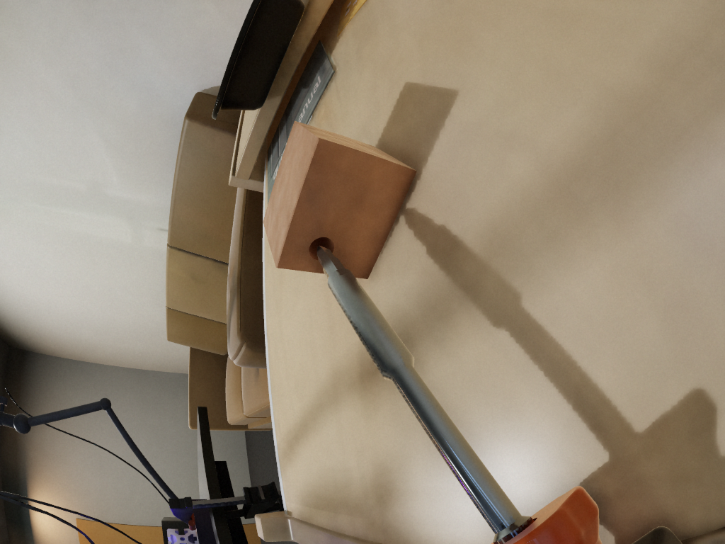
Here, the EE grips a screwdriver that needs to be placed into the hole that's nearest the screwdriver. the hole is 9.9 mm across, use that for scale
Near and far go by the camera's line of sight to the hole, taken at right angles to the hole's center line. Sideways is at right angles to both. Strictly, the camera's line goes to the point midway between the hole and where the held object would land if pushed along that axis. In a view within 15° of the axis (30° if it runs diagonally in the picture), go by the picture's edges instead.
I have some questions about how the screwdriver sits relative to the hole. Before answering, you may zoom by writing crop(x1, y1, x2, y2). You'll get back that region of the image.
crop(270, 200, 370, 300)
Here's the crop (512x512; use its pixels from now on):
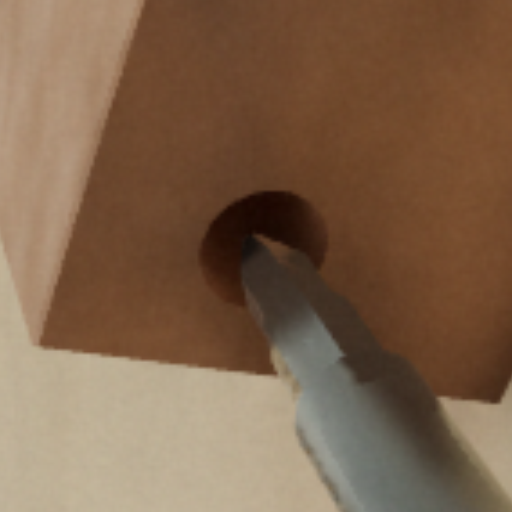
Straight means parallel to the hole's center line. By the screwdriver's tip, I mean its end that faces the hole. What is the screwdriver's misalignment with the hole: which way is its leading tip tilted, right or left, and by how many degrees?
Left, 2 degrees
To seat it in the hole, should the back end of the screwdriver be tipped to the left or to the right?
left
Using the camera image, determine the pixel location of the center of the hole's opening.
[264, 250]
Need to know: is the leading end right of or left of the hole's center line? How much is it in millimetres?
Left, 0.5 mm
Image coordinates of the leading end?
[250, 240]
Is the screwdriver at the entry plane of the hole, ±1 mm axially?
Yes
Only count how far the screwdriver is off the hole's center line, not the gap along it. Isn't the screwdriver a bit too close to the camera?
Yes
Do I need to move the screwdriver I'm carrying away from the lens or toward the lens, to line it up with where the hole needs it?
I need to move it away from the lens.
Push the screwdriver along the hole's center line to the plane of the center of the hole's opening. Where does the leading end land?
[249, 238]
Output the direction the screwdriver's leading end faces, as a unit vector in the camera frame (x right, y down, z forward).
[-0.41, -0.53, 0.74]
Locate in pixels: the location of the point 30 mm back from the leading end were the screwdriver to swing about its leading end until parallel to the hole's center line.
[388, 490]
